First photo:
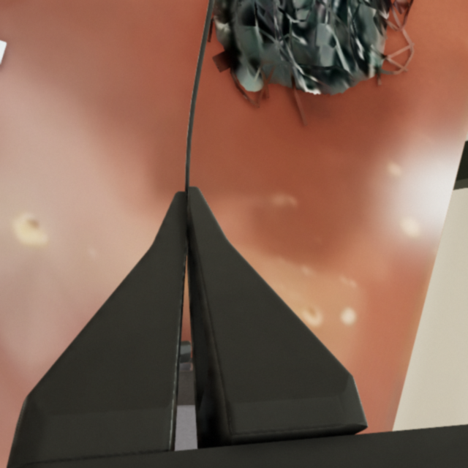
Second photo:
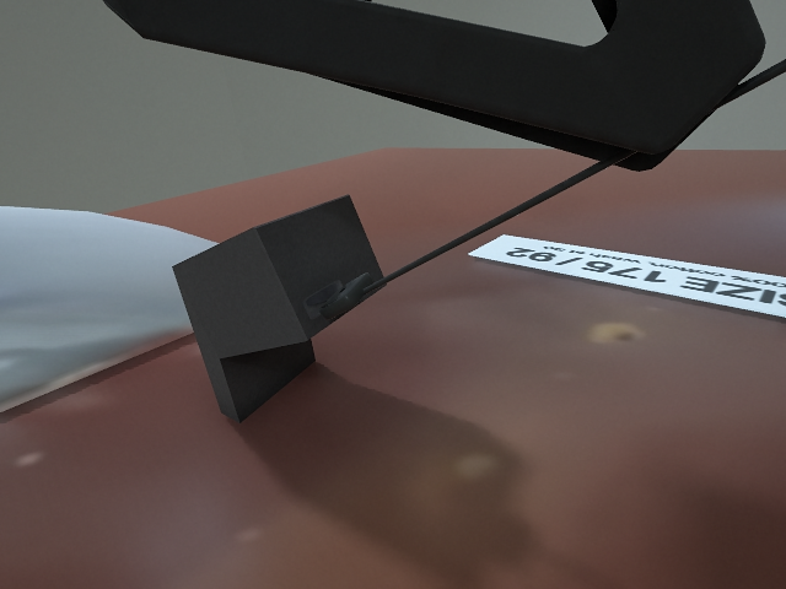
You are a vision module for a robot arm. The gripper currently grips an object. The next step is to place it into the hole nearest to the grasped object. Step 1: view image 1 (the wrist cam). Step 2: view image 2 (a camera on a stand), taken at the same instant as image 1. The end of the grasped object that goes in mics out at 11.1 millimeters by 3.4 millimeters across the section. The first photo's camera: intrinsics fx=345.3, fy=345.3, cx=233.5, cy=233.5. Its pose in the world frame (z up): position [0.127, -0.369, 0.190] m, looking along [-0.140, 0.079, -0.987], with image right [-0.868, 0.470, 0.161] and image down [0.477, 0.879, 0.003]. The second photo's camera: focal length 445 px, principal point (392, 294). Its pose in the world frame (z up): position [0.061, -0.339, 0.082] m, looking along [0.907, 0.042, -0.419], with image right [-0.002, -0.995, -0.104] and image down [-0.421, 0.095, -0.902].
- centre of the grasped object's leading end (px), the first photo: (177, 361)
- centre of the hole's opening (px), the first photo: (176, 367)
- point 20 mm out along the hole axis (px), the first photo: (177, 327)
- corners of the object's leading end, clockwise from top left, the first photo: (164, 359), (189, 357), (190, 363), (165, 366)
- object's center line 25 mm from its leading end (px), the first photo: (181, 318)
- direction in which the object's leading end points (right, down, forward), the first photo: [-0.14, 0.86, 0.49]
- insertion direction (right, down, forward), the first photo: [-0.07, 0.94, 0.34]
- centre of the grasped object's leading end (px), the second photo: (332, 304)
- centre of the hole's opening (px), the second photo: (325, 298)
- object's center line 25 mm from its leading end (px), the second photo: (407, 263)
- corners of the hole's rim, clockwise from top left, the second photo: (304, 300), (337, 280), (345, 297), (313, 318)
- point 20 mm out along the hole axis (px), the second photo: (392, 280)
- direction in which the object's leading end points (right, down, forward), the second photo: [-0.67, 0.33, 0.66]
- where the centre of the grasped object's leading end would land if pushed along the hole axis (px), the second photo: (327, 305)
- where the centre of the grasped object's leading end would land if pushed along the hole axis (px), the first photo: (177, 364)
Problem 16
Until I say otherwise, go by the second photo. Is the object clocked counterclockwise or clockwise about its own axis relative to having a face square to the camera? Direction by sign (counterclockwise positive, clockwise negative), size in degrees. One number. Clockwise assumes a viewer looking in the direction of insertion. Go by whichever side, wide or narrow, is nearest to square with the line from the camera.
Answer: 13.1
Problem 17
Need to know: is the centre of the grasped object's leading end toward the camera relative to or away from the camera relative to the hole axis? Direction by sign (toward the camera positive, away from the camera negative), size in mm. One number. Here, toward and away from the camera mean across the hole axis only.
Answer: -0.1
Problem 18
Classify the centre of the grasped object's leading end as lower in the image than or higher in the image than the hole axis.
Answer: lower
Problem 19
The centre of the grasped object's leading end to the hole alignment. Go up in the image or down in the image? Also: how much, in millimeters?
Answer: 1.6 mm up
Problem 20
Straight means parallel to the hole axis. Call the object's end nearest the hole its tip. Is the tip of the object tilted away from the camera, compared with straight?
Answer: Yes
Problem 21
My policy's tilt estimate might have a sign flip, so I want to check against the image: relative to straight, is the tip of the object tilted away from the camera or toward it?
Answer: The tip is tilted away from the camera.
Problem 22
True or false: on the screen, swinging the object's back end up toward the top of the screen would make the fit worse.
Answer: True
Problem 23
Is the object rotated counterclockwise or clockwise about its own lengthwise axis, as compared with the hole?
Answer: counterclockwise
